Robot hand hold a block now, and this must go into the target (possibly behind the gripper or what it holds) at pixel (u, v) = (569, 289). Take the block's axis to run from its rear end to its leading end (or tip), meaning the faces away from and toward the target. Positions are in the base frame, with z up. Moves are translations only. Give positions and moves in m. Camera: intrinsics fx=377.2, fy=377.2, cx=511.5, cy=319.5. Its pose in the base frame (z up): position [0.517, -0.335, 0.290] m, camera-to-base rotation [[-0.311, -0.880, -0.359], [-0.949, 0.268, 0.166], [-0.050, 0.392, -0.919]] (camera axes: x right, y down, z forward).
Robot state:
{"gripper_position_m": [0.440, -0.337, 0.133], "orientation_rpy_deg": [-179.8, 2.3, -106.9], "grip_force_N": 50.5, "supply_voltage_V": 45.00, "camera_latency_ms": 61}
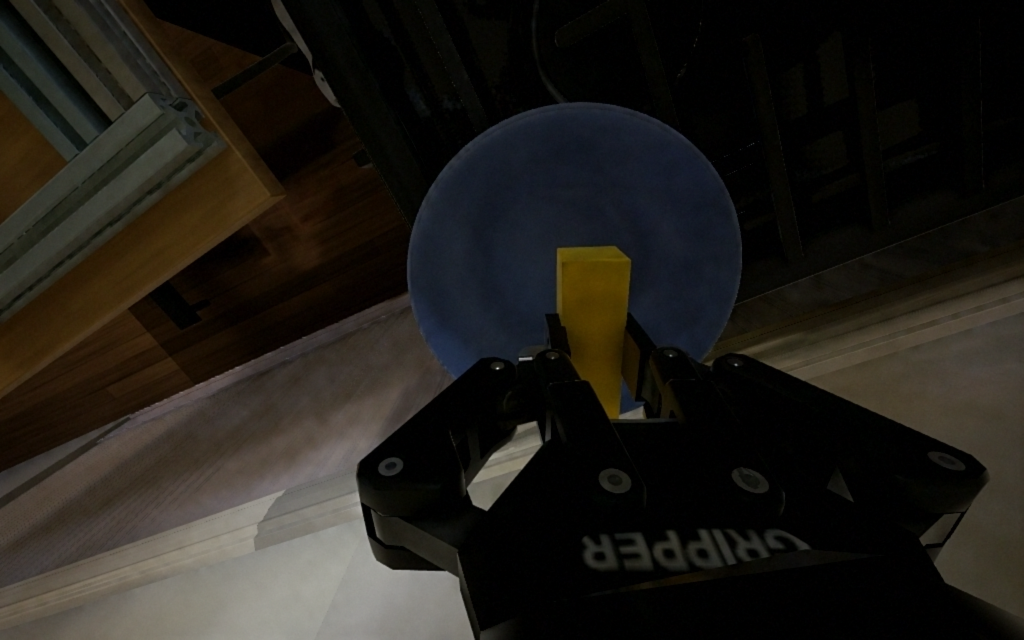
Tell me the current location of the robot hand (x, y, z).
[0.440, -0.337, 0.133]
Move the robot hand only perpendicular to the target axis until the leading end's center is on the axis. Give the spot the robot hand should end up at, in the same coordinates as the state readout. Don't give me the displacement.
[0.455, -0.336, 0.133]
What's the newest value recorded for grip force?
50.5 N
